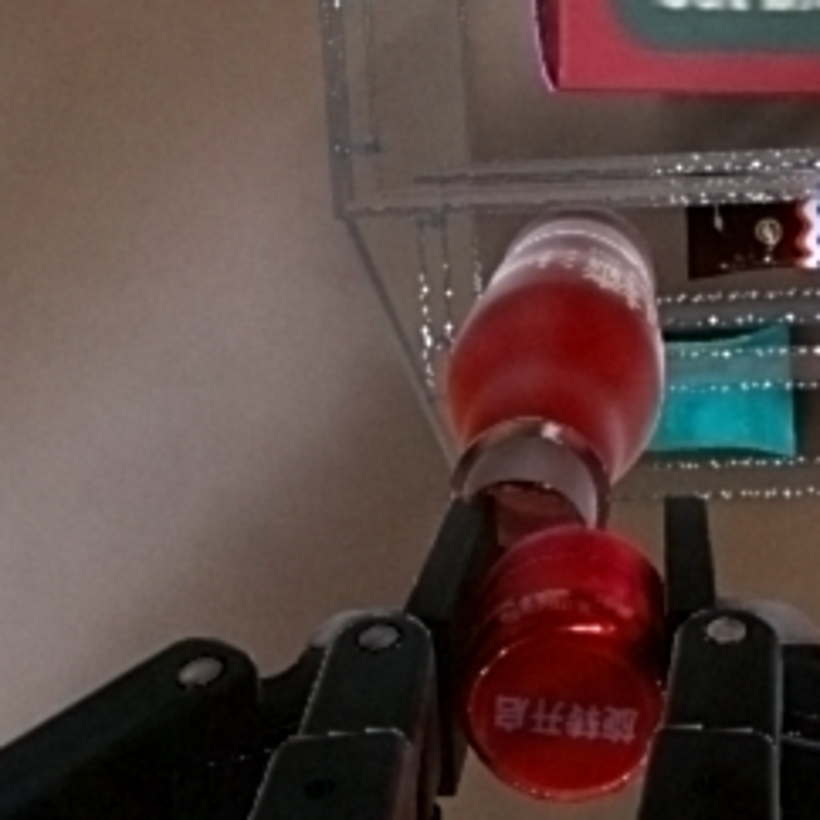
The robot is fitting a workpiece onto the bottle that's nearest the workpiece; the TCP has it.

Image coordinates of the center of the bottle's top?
[518, 550]
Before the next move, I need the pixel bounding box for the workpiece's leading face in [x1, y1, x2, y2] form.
[478, 524, 671, 697]
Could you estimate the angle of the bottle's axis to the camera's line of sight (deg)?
29
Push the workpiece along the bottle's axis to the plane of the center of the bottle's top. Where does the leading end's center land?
[580, 558]
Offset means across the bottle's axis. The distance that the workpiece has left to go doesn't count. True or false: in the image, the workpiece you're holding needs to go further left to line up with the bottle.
True
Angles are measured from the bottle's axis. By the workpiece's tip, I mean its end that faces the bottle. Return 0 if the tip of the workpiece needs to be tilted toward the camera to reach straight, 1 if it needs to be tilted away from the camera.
1
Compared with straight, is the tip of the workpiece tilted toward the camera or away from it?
The tip is tilted 6° toward the camera.
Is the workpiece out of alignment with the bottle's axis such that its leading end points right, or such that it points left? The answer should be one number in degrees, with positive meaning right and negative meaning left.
-1
